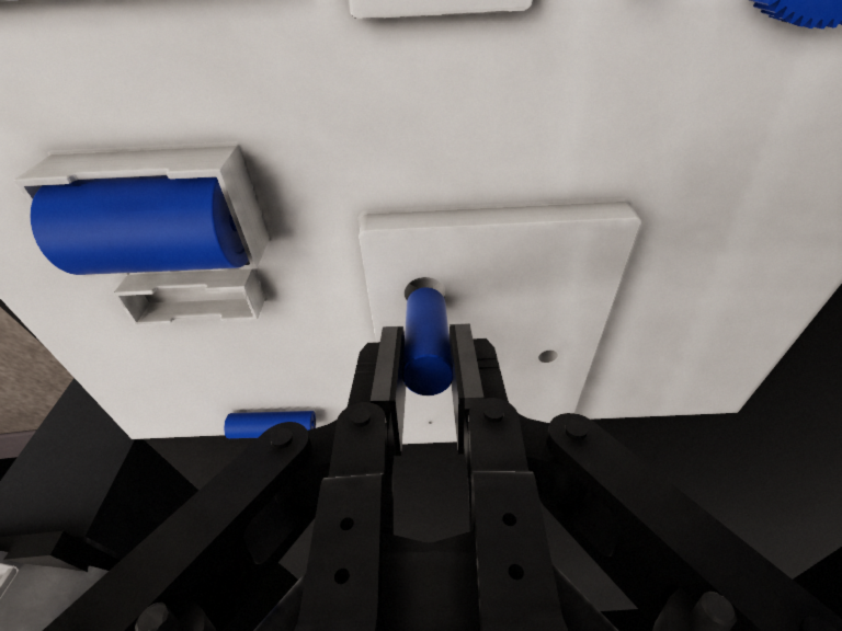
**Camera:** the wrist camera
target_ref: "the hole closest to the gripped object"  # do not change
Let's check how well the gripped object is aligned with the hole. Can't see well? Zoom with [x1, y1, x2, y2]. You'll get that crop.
[280, 220, 520, 460]
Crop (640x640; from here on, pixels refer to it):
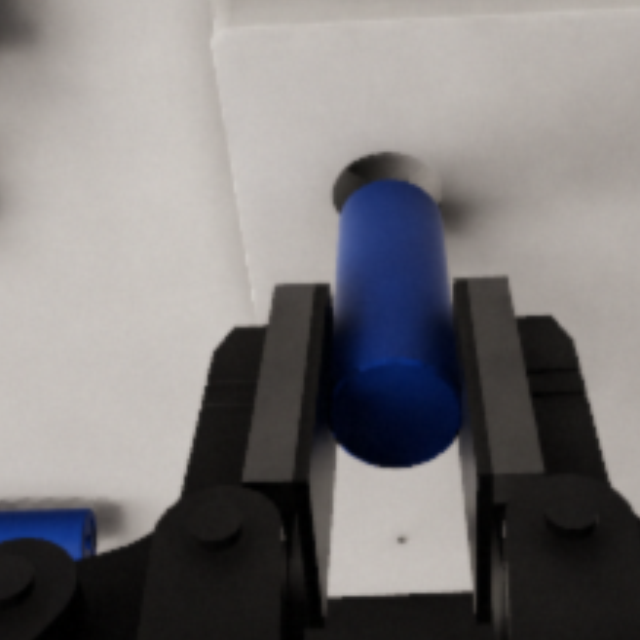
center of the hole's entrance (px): [387, 195]
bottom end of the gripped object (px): [390, 225]
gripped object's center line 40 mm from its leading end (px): [394, 373]
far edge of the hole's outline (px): [389, 235]
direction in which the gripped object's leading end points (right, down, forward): [0.00, -0.48, 0.88]
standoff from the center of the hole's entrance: 5.3 mm
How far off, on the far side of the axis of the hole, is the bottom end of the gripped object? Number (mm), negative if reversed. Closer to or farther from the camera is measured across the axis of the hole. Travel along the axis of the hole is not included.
1.5
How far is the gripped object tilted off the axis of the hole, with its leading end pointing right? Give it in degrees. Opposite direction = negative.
0.7
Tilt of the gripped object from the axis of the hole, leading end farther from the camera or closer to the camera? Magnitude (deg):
farther, 14.5°
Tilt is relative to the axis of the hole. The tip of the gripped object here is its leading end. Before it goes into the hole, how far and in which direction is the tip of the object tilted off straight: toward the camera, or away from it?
14.5° away from the camera
